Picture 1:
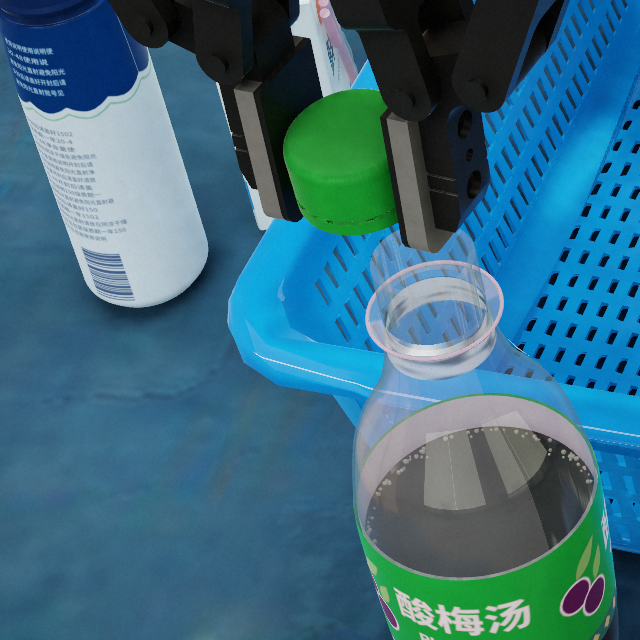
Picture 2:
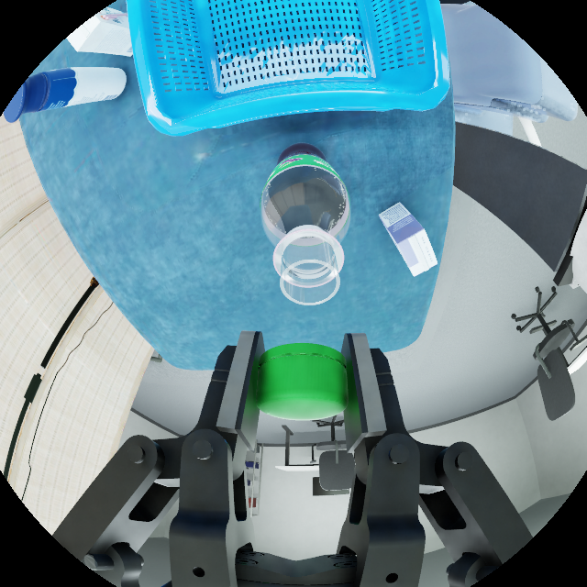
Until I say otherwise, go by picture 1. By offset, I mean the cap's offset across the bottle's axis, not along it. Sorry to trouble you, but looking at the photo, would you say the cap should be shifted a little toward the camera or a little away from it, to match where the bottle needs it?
away

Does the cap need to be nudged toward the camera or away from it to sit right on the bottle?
Away from it

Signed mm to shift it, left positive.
-8.9 mm

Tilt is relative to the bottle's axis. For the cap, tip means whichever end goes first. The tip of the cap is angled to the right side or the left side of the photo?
It is angled to the right side.

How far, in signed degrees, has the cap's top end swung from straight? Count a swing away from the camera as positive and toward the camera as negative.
-2°
